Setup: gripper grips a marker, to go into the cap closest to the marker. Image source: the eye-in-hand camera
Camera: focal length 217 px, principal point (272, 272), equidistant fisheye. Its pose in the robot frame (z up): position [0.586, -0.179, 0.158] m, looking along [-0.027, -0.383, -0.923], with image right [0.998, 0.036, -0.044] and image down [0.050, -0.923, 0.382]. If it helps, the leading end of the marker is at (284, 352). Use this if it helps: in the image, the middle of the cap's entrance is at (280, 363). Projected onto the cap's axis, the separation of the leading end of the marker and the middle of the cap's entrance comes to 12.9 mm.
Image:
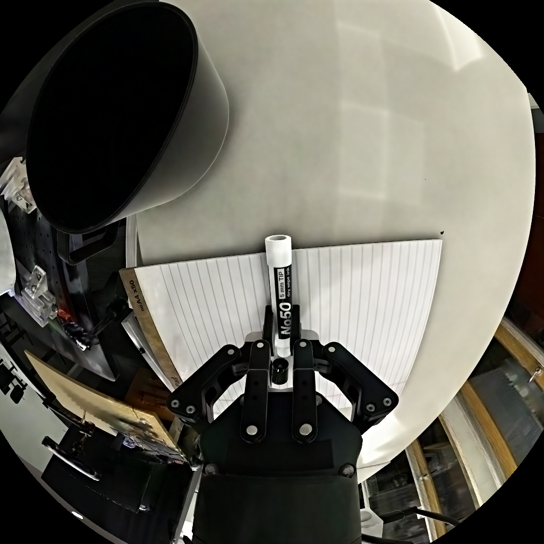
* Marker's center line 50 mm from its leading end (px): (281, 307)
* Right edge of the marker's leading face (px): (290, 352)
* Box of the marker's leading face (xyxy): [277, 348, 290, 357]
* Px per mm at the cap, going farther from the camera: 0.8
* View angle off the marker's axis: 44.3°
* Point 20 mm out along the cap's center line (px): (281, 348)
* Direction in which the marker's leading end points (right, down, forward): [0.07, 0.91, 0.41]
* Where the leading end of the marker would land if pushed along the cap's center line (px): (283, 362)
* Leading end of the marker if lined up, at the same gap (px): (281, 353)

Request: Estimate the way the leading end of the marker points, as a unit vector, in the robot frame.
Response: [0.10, -0.99, -0.03]

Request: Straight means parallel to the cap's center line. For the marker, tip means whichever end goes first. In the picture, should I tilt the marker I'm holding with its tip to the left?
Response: Yes

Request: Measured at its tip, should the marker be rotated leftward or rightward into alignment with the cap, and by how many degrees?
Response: Leftward, 5.7°

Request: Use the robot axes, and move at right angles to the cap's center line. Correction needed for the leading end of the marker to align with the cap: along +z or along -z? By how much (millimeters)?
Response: +z, 1.8 mm

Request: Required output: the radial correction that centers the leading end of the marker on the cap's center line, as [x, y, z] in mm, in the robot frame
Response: [-2.4, 0.0, 1.8]

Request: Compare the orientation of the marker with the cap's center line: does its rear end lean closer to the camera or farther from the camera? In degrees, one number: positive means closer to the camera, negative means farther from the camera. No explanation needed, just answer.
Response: 2.2

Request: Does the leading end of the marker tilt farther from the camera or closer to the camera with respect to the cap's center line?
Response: Farther

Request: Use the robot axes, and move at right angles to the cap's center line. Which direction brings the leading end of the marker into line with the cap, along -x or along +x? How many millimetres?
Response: -x, 2.4 mm
